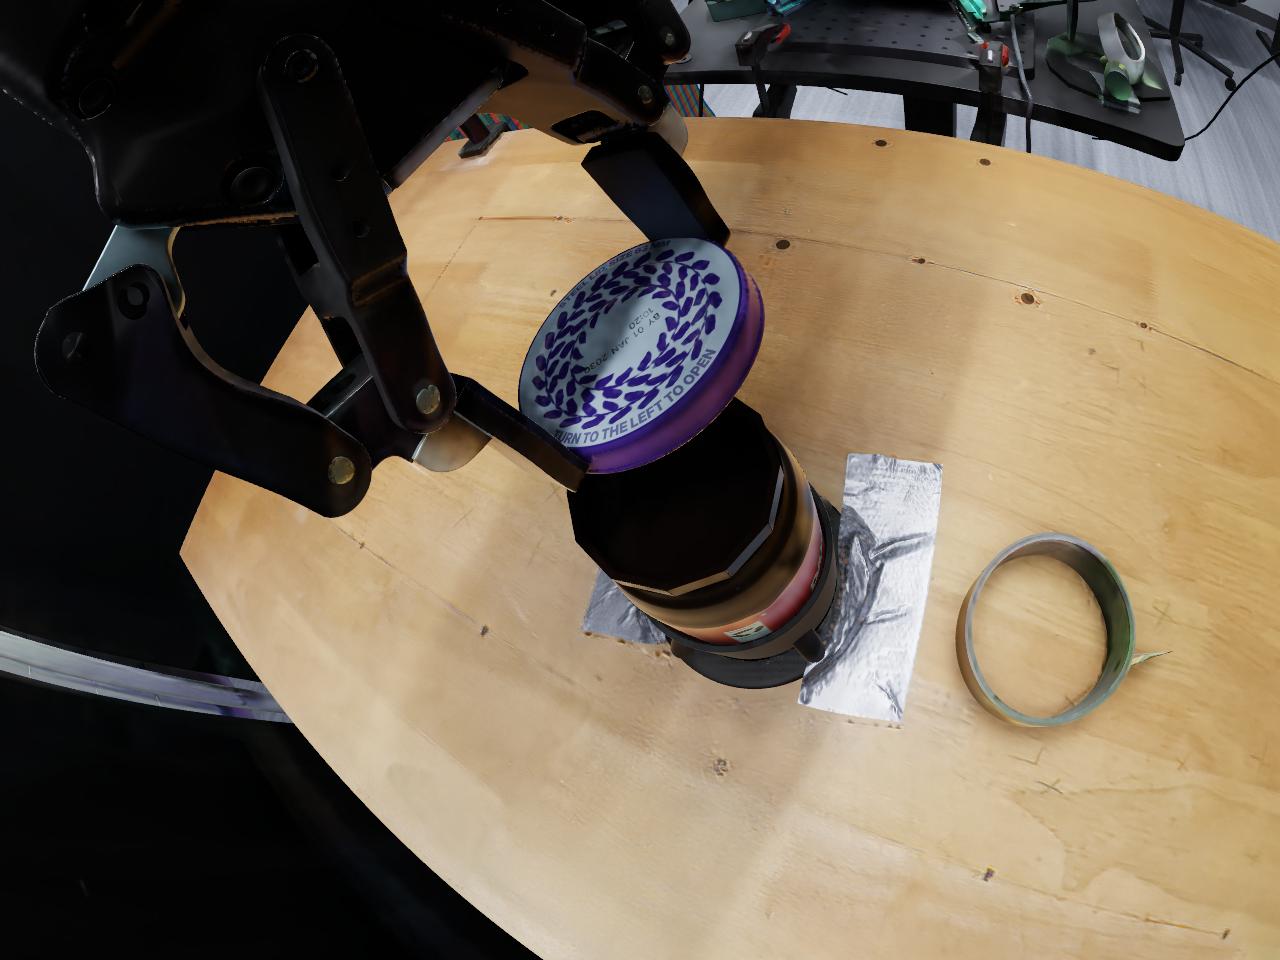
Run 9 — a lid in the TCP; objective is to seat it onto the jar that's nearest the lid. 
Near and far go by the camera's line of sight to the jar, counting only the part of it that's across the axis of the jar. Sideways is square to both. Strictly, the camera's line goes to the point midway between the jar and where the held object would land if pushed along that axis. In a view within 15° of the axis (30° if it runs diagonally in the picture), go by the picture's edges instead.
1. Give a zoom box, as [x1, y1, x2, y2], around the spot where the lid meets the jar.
[320, 170, 880, 730]
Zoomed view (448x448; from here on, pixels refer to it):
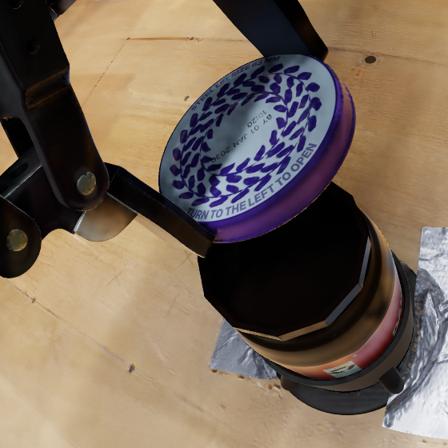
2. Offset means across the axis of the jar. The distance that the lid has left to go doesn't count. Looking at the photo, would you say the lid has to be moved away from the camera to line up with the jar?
No
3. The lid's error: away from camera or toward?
Away from the camera.
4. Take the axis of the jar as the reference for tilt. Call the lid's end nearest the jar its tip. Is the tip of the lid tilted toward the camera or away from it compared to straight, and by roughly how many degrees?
Toward the camera, 11°
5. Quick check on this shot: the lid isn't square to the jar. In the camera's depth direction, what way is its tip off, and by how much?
Toward the camera, 11°
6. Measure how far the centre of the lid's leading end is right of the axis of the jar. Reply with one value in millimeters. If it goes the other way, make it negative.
13
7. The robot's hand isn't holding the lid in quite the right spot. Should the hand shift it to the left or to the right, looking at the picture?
It should shift it to the left.
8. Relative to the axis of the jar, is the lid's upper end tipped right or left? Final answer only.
left
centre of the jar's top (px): x=277, y=246
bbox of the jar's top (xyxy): [197, 170, 365, 334]
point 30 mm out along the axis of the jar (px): x=243, y=206
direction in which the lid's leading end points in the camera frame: [0.54, 0.43, 0.73]
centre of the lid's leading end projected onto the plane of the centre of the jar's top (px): x=282, y=187
